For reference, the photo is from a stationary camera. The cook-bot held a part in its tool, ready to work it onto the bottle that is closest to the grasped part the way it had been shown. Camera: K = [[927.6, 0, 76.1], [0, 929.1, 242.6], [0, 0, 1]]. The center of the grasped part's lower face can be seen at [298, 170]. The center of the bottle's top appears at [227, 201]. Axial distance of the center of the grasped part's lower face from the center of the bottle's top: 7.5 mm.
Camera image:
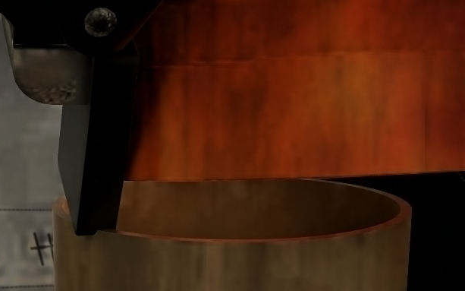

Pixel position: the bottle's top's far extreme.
[233, 173]
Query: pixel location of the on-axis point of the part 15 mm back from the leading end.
[297, 88]
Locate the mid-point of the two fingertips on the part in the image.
[280, 223]
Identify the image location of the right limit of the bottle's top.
[413, 204]
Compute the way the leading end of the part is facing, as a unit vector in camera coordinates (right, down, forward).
[0.04, 0.99, 0.10]
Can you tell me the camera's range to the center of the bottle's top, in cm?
18.6 cm
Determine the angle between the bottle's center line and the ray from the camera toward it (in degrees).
79
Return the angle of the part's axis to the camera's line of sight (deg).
88
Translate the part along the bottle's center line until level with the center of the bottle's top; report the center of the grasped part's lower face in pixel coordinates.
[297, 209]
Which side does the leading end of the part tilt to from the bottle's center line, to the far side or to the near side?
Near side
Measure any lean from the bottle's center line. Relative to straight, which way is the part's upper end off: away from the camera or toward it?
Its upper end is off away from the camera.
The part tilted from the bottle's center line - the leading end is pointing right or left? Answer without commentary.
Right
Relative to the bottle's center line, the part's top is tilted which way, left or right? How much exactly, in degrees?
3° left
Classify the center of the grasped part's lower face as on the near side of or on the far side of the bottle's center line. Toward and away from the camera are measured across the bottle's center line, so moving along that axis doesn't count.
Near side
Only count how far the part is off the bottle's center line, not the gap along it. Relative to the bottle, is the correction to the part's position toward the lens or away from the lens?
Away from the lens
